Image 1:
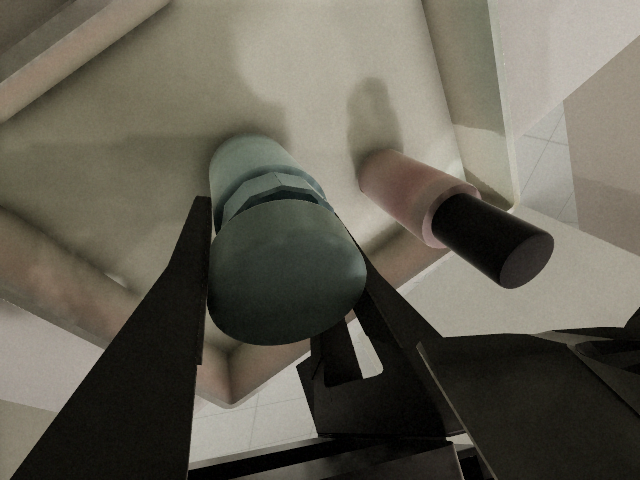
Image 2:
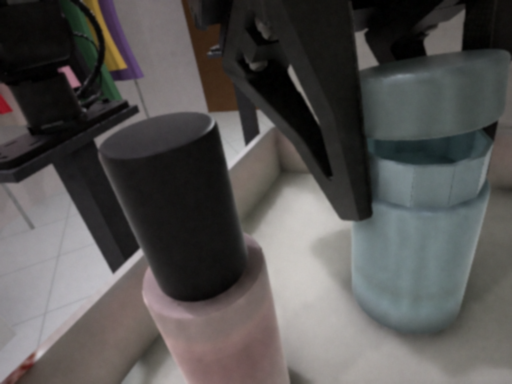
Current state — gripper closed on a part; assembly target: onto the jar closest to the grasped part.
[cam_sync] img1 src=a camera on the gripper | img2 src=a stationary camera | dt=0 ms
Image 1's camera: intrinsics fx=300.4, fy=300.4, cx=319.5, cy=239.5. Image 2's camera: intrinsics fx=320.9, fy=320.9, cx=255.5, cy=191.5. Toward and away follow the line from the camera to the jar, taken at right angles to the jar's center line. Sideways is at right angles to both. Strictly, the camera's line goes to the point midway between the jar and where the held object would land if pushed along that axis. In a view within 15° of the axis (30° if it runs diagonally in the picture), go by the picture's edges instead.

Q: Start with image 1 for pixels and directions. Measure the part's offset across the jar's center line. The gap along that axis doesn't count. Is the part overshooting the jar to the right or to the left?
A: left
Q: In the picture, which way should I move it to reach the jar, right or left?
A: right
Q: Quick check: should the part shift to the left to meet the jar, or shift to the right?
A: It should shift to the right.
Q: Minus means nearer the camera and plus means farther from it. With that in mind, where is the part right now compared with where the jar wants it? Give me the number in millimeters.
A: +2 mm
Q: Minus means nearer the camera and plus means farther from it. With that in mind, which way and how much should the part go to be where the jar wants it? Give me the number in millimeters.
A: -2 mm
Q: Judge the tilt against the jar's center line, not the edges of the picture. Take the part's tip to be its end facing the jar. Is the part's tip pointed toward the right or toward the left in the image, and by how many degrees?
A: Toward the right, 5°
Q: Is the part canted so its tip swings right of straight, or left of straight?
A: Right
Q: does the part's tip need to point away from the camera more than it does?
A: yes
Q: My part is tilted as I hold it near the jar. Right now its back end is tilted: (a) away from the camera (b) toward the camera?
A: a
